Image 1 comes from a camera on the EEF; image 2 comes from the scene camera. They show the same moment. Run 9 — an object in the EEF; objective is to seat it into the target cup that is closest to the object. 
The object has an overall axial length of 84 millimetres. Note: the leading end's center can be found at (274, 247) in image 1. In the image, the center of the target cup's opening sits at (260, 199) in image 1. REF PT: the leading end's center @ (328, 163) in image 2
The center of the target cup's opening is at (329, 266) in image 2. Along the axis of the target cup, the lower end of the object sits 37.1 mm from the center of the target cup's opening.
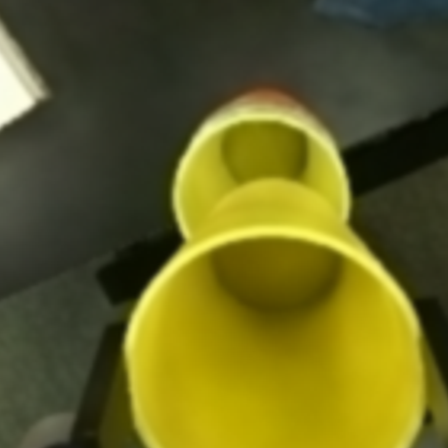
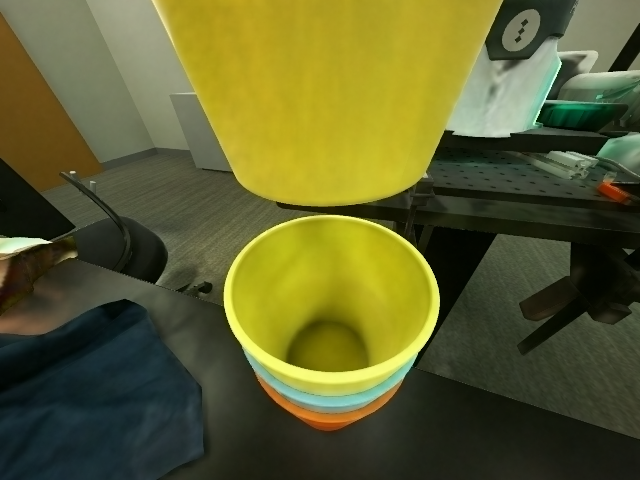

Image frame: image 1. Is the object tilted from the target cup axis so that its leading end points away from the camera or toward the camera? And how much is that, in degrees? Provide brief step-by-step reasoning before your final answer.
If it were straight, the object would be seen about 24° from end-on
It's seen about 22° from end-on
Its tail end leans 24 - 22 = 2° toward the camera, so its leading end points away from the camera
=> Away, 2 deg
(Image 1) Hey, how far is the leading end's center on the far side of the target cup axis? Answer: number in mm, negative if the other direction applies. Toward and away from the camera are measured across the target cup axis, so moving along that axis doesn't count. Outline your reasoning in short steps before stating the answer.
Image 1: leading end at (274, 247), target cup at (260, 199)
Image 2: leading end at (328, 163), target cup at (329, 266)
Let g be the gap along the axis, d the offset away from image 1's camera, and s the offset to the right in image 1
s ≈ 6.3 mm
In image 1 it looks 17.8 mm out along the axis: 0.35 g + 0.94 d - 0.03 s = 17.8
In image 2 it looks 32.0 mm out along the axis: 0.7 g + 0.52 d + 0.48 s = 32.0
Solving: g = 37.6 mm, d = 5.1 mm
=> 5.1
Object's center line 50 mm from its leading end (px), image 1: (274, 310)
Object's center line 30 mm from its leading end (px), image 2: (326, 28)
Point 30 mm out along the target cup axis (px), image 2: (330, 196)
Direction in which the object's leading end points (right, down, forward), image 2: [0.04, 0.77, 0.63]
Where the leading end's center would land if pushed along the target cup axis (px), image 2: (327, 252)
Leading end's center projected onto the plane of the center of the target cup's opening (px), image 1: (274, 212)
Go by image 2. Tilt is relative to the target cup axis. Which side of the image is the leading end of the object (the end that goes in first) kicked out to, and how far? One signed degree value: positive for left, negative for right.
-2°
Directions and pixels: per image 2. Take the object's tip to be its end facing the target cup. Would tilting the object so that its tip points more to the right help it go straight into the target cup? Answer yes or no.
no
